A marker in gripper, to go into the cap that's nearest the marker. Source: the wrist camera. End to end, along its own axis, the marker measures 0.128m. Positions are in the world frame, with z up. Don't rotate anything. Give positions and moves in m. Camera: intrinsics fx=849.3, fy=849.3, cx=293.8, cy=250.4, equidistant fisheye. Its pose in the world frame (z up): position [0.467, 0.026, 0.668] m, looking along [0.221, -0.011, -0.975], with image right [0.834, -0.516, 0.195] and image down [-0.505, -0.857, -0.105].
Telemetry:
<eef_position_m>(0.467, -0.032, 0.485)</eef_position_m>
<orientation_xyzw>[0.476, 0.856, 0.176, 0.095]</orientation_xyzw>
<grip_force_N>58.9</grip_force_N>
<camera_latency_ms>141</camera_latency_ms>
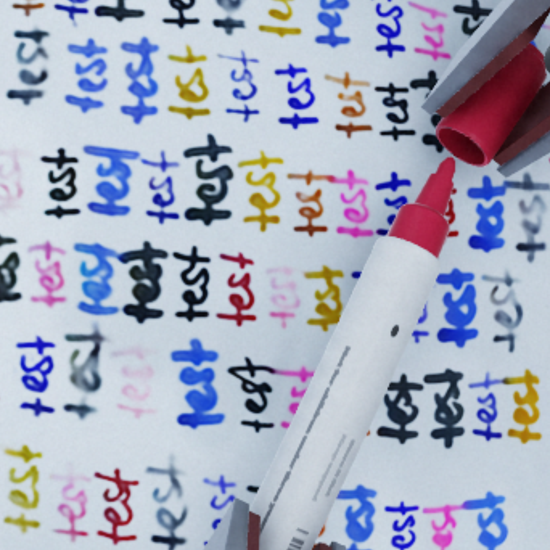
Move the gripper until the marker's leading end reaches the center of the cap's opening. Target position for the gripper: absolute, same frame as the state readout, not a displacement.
(0.473, -0.031, 0.480)
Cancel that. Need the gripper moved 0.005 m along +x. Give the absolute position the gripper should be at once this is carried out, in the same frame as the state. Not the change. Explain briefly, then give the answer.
Now at (0.467, -0.032, 0.485)
Move by (0.005, 0.000, 0.000)
x: 0.467 + 0.005 = 0.472
y: -0.032 + 0.000 = -0.032
z: 0.485 + 0.000 = 0.485
=> (0.472, -0.032, 0.485)
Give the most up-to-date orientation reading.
[0.476, 0.856, 0.176, 0.095]
